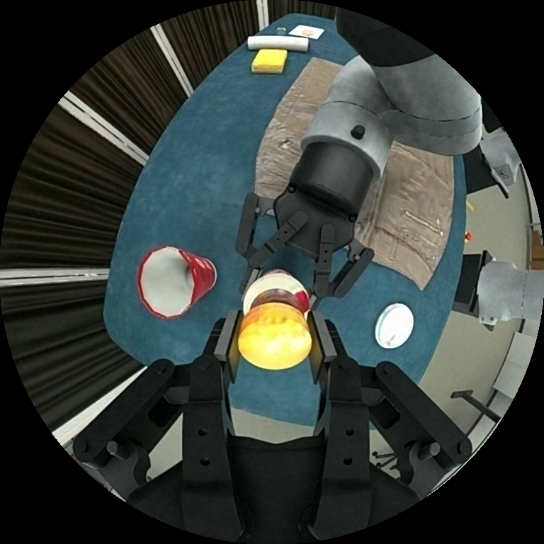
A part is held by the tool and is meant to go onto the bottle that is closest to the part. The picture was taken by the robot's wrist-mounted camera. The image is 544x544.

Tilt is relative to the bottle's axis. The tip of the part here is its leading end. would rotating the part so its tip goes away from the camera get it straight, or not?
yes
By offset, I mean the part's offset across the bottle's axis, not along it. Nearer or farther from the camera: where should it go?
nearer
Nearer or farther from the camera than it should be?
farther
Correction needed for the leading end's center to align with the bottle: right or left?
right
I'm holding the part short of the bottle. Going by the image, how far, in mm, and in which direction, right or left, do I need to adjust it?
1.7 mm, right
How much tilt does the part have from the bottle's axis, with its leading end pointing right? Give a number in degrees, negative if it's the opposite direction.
-0.6
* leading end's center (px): (273, 329)
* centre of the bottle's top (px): (276, 323)
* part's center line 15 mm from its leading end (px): (274, 346)
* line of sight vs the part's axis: 38.2°
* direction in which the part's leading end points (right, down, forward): [0.00, -0.35, 0.94]
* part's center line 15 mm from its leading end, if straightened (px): (273, 339)
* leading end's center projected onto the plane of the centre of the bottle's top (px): (274, 326)
